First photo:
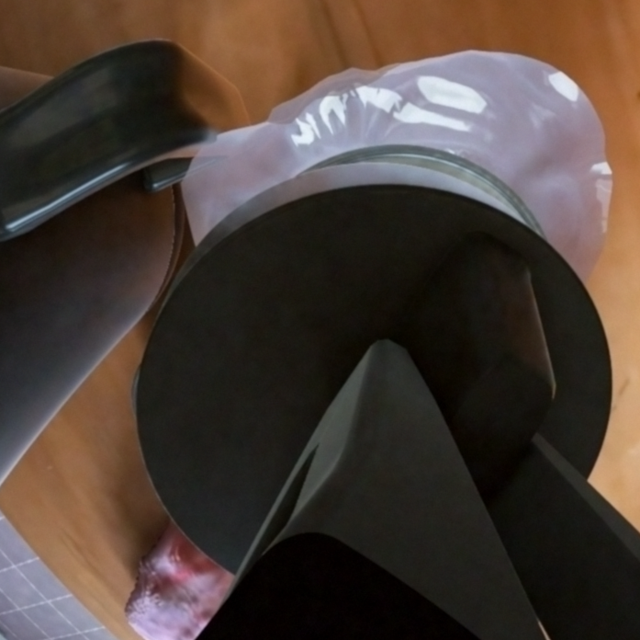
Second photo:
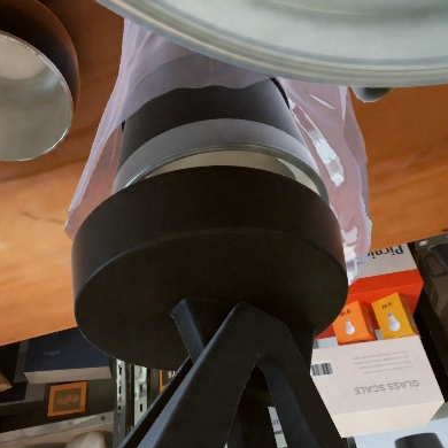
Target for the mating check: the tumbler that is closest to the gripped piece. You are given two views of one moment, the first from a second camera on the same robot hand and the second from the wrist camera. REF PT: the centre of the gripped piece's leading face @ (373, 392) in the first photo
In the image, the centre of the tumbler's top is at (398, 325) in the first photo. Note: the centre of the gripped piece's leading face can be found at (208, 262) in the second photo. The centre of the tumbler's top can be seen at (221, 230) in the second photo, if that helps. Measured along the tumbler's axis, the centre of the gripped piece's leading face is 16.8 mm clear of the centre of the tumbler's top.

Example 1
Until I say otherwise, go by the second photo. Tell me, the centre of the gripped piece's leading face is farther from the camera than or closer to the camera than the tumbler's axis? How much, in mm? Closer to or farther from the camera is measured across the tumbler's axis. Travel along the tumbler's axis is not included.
closer, 7.4 mm
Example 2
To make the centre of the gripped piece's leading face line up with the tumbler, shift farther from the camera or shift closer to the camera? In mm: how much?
farther, 7.4 mm
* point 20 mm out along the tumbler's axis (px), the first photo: (417, 367)
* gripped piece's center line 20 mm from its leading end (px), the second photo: (215, 325)
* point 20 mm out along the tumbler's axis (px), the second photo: (228, 283)
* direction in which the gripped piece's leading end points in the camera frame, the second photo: [-0.10, -0.77, 0.63]
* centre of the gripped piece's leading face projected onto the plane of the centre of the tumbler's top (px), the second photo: (203, 217)
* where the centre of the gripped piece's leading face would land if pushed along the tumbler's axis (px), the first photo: (364, 354)
